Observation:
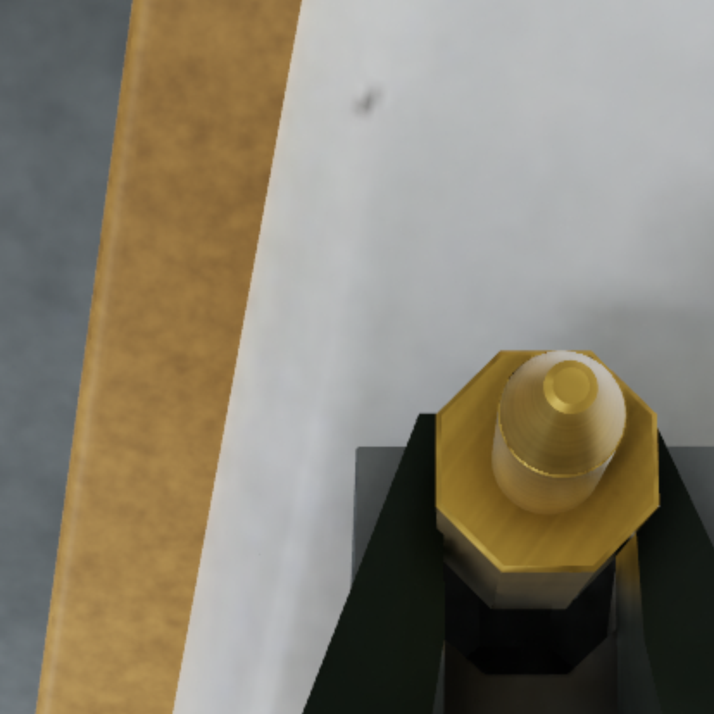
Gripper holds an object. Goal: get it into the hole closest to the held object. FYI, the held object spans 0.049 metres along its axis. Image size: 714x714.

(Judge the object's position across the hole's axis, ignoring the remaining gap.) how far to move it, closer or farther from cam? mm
closer, 3 mm
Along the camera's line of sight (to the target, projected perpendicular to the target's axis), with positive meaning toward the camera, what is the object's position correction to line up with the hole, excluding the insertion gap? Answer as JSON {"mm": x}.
{"mm": 3}
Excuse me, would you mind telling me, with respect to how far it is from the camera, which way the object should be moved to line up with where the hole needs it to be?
Nearer the camera
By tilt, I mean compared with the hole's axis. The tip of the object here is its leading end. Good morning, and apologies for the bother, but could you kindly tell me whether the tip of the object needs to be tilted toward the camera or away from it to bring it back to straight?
Toward
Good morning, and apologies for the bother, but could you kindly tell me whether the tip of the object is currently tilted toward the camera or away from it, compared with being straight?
Away
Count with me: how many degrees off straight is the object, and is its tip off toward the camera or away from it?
27 degrees, away from the camera.
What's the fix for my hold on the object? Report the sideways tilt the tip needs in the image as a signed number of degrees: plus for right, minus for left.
2°
